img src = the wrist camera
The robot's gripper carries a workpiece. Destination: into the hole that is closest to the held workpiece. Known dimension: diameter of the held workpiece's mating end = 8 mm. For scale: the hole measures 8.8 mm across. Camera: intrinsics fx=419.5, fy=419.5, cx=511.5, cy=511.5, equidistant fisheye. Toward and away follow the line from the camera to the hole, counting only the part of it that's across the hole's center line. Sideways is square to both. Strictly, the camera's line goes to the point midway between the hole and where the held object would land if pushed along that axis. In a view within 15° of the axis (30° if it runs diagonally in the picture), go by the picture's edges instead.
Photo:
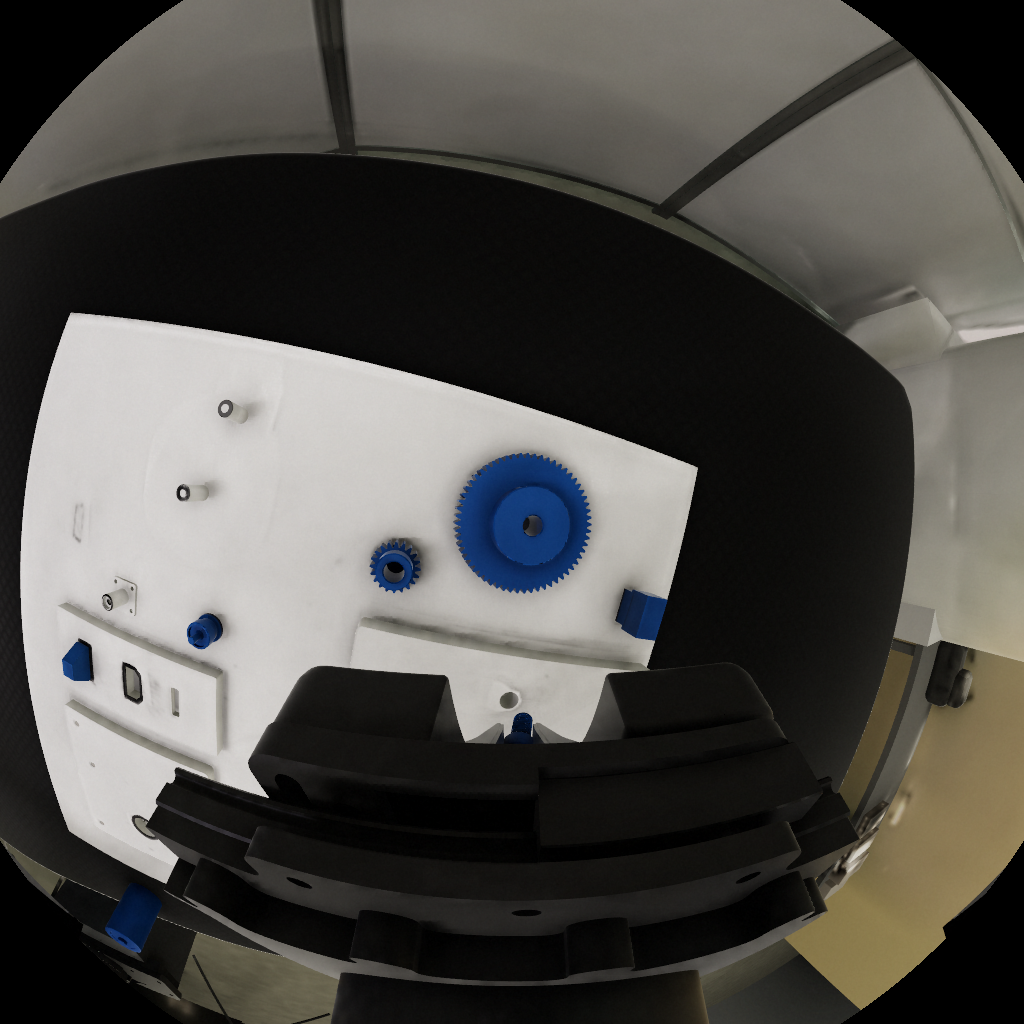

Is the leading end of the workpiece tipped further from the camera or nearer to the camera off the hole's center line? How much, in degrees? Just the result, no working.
further, 8 deg

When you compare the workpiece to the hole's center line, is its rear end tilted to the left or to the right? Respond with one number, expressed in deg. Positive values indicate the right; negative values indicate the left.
-17

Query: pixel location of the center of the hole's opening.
(509, 700)

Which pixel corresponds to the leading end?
(523, 719)

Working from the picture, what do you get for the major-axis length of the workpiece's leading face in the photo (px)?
19 px

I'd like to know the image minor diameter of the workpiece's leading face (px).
16 px

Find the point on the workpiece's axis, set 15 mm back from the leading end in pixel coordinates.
(520, 737)

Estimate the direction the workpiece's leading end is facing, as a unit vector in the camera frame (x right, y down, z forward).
[0.10, -0.03, 0.99]

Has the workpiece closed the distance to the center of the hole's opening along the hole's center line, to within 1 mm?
no

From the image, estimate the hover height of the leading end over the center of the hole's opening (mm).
18.9 mm

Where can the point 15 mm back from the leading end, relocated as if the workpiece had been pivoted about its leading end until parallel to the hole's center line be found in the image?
(532, 737)

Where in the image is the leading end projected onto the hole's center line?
(518, 720)

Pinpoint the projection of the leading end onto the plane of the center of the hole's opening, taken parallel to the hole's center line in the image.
(513, 700)
